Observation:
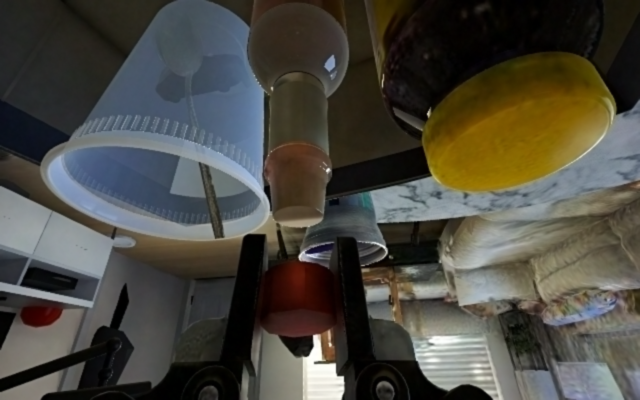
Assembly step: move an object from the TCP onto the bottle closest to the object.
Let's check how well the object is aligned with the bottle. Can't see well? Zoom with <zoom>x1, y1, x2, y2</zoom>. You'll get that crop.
<zoom>200, 150, 380, 330</zoom>
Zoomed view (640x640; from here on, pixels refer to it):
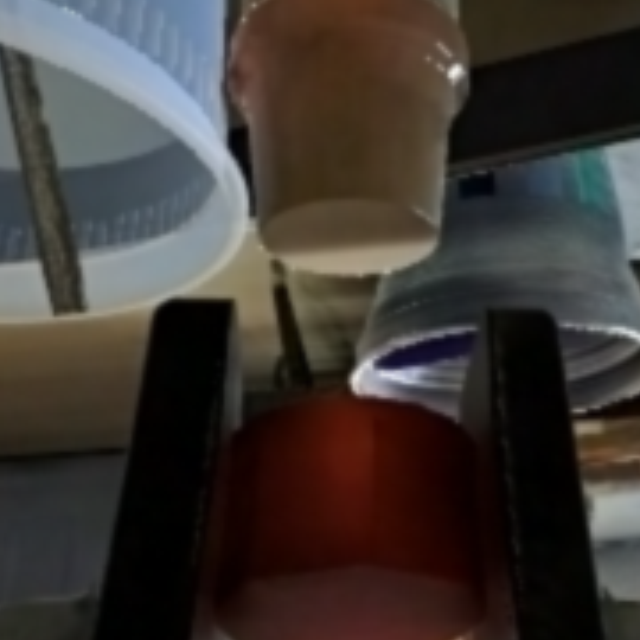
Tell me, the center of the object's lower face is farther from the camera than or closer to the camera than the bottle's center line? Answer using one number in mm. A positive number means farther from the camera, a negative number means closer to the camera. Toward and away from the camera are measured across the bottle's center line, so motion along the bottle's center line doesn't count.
4.7
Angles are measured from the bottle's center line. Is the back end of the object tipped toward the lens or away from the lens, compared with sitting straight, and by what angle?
Toward the lens, 13.5°
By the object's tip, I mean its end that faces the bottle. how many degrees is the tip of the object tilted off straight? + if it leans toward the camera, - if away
-13.5°
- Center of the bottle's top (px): (349, 240)
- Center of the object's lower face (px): (350, 461)
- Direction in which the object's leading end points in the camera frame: [-0.04, -0.74, 0.67]
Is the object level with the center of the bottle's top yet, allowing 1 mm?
No
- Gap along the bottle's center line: 20.9 mm
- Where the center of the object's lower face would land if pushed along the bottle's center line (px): (352, 259)
